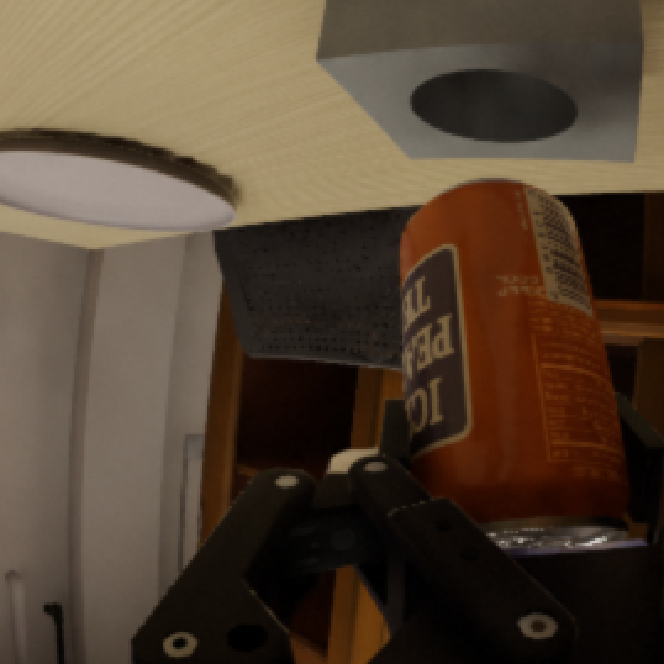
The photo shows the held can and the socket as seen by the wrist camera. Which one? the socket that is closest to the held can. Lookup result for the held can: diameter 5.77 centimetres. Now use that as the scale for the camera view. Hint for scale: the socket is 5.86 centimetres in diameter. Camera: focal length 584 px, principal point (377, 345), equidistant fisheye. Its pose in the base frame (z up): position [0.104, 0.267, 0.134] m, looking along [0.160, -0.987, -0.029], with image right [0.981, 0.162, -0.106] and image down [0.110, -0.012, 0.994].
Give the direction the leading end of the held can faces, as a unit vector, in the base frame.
[-0.02, -0.48, -0.88]

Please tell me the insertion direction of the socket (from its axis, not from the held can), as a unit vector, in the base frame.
[0.00, 0.00, -1.00]

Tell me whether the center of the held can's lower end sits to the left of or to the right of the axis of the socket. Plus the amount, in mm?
0.1 mm left

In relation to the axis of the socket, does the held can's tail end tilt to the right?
yes

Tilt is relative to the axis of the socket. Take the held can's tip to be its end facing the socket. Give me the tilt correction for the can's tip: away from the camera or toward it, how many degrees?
Toward the camera, 27.1°

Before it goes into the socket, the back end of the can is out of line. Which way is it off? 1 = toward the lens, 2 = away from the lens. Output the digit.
1

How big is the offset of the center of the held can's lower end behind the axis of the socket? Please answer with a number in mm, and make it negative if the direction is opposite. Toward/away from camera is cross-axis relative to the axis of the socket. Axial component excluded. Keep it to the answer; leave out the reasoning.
0.9
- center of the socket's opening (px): (493, 110)
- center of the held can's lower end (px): (486, 226)
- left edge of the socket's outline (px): (410, 105)
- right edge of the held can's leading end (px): (554, 223)
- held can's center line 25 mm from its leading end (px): (494, 287)
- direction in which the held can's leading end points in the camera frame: [0.00, -0.87, 0.50]
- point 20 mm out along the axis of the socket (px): (490, 162)
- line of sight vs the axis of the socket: 64.3°

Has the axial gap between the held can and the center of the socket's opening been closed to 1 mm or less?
no
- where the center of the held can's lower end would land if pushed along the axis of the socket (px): (493, 111)
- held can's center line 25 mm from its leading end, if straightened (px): (479, 300)
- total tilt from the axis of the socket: 28.7°
